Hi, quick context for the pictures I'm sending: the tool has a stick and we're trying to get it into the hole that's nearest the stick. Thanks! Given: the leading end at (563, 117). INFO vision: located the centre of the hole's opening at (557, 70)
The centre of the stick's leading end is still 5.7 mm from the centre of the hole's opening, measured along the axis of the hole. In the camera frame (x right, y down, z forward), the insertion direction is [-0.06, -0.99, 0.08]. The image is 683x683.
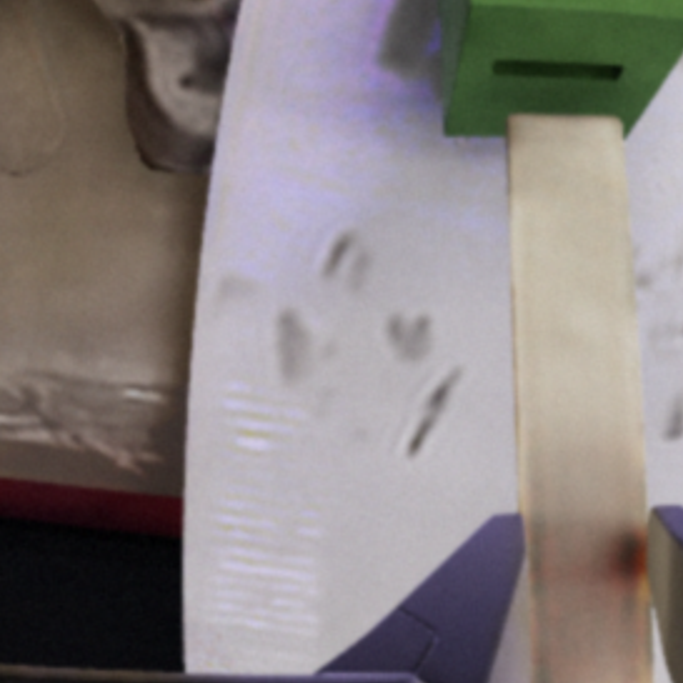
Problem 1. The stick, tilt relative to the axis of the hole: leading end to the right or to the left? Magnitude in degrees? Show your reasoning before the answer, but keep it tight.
Leading end at (563, 117)
50 mm back along its center line: (580, 437)
If it were straight, that would be at (587, 439)
The difference has a component of 6.6 px to the left
At about 7.12 px/mm, that's 6.6 / 7.12 = 0.9 mm
Its back end leans asin(0.9 / 50) = 1° that way, so its leading end points to the right
Answer: right, 1 degree
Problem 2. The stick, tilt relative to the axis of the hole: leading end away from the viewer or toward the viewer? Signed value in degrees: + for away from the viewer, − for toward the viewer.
+3
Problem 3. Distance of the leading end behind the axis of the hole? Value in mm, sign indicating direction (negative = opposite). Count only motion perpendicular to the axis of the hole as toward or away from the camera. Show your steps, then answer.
Leading end at (563, 117), hole at (557, 70)
Gap along the axis ≈ 5.7 mm
Pushed straight in, it lands at (560, 85)
Its miss has a component of 16.1 px away from the viewer
Scale that way ≈ 3.1 px/mm
Offset = 16.1 / 3.1 = 5.2 mm
Answer: +5.2
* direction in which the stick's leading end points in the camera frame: [-0.04, -0.99, 0.14]
